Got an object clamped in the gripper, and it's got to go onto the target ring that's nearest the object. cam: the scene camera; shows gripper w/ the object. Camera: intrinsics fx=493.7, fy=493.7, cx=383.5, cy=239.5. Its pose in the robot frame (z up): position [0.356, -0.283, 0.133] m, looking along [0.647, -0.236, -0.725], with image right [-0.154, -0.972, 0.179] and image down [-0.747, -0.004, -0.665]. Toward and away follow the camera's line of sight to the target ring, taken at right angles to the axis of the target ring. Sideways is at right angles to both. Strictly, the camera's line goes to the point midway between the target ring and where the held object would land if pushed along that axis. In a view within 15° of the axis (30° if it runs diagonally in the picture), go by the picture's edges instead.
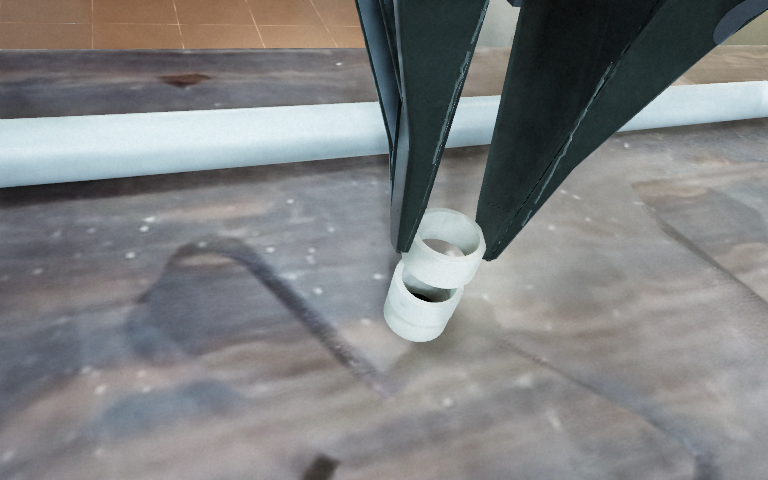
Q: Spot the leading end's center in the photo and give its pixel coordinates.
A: (438, 260)

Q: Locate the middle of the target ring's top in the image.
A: (429, 278)

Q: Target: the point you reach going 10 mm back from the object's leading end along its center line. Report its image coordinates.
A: (448, 234)

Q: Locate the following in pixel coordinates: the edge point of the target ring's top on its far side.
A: (439, 254)

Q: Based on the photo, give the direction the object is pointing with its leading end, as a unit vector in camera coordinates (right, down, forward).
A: [-0.18, 0.71, 0.68]

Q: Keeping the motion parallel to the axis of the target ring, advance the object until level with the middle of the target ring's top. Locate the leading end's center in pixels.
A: (429, 282)

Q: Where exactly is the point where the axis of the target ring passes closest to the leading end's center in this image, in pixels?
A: (439, 256)

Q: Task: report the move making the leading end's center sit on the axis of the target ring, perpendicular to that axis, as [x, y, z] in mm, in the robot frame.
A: [1.5, -0.5, 0.0]

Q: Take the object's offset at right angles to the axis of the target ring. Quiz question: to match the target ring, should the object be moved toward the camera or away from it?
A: Away from it

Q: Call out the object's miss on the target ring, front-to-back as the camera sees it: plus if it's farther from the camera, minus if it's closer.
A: -2 mm

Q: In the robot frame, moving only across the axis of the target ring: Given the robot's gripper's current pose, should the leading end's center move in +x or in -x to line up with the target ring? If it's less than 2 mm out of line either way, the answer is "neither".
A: neither

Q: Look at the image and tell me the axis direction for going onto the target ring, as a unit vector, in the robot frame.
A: [0.00, 0.00, -1.00]

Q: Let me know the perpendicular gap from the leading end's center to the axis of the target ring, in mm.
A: 2 mm
